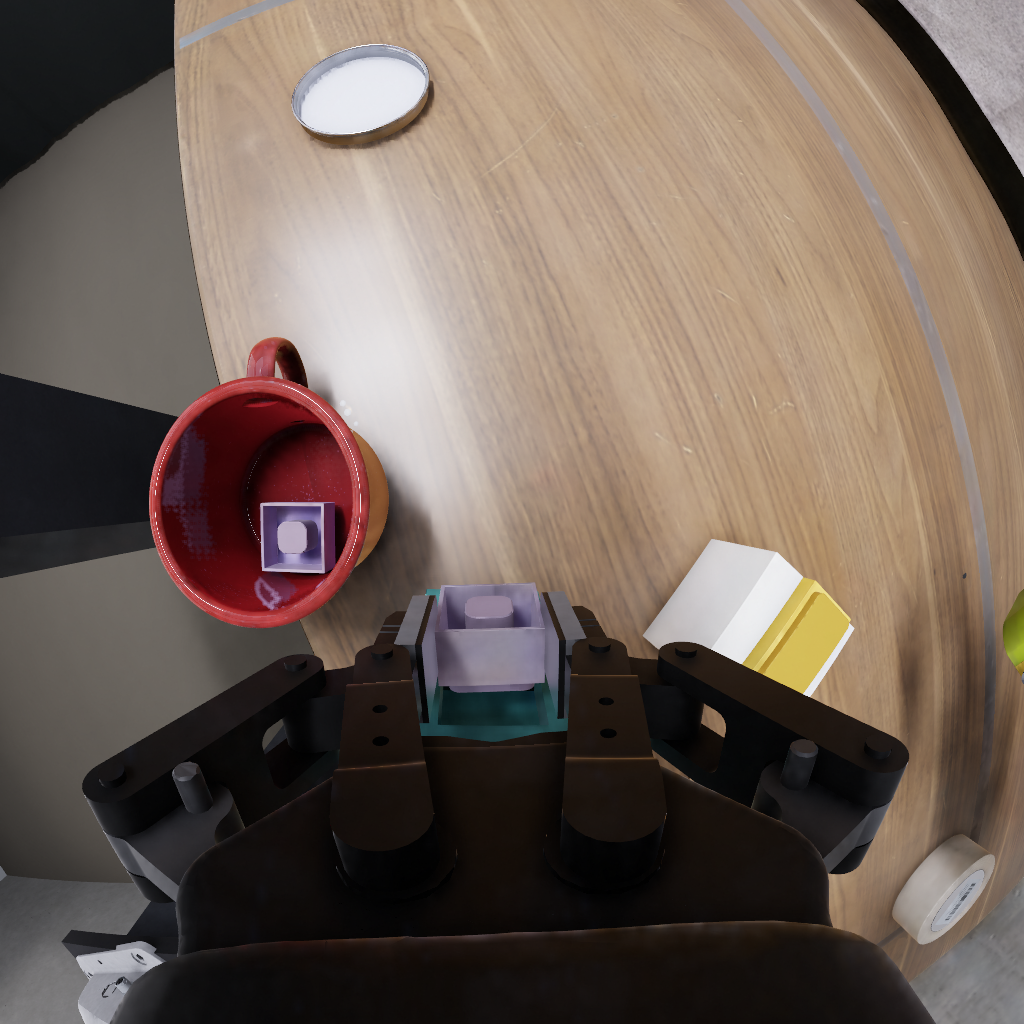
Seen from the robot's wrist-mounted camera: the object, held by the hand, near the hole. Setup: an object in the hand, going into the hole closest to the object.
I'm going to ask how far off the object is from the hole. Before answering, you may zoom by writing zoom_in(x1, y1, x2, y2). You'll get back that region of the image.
zoom_in(410, 590, 600, 780)
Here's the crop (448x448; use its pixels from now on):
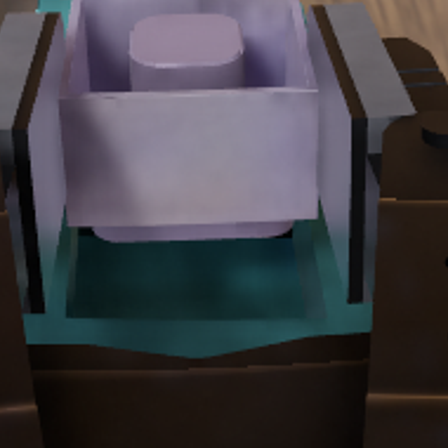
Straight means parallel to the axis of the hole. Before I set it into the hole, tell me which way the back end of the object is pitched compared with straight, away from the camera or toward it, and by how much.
Away from the camera by 2°
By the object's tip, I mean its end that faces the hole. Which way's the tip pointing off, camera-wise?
Toward the camera.
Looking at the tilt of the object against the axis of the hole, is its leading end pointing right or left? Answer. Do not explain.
Right
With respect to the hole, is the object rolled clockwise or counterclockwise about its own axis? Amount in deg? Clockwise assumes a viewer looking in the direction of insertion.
Clockwise, 1°
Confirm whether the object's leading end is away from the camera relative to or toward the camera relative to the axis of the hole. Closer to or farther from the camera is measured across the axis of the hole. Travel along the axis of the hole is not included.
Toward
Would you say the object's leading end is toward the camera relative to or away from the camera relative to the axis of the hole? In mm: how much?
Toward, 2.7 mm
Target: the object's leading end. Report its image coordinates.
(191, 185)
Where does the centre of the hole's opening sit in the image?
(192, 239)
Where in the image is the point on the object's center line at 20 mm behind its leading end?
(187, 61)
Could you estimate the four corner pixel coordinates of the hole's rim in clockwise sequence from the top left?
(76, 167), (298, 169), (327, 318), (65, 317)
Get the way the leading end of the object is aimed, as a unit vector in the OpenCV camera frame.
[0.01, 0.96, 0.29]
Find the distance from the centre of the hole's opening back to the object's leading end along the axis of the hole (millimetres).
11.9 mm
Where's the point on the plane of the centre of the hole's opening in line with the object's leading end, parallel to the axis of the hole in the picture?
(189, 250)
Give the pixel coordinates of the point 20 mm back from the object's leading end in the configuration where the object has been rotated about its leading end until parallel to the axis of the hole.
(196, 64)
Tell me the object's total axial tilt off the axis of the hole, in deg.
4°
